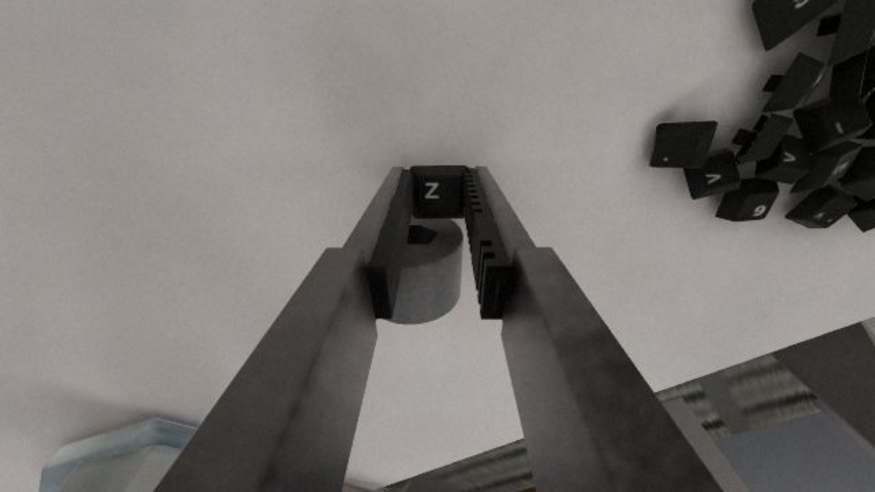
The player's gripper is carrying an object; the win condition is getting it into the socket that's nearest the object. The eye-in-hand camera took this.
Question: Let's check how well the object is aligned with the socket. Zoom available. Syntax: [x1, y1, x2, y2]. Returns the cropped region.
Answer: [330, 110, 520, 300]
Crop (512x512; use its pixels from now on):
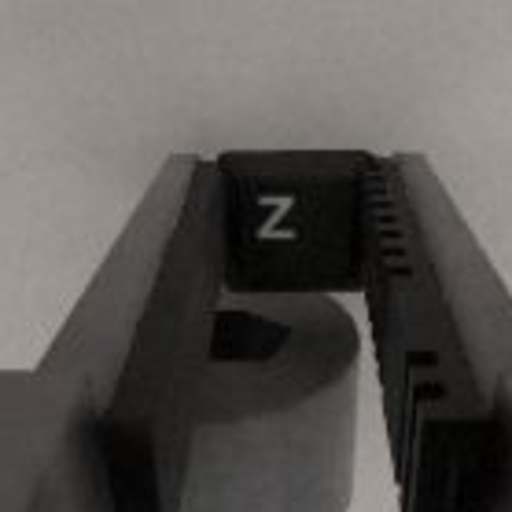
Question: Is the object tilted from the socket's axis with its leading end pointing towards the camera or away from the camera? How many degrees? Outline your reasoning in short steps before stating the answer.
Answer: Leading end at (296, 297)
10 mm back along its center line: (296, 223)
If it were straight, that would be at (296, 224)
The difference has a component of 0.1 px away from the camera
At about 3.27 px/mm, that's 0.1 / 3.27 = 0.0 mm
Its rear end leans asin(0.0 / 10) = 0° that way
Final answer: 0 degrees
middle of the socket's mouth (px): (216, 334)
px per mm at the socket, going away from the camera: 4.1
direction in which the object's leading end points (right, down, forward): [0.01, 0.84, 0.54]
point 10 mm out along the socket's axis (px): (212, 261)
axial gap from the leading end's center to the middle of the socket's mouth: 3.0 mm
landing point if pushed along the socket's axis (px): (296, 318)
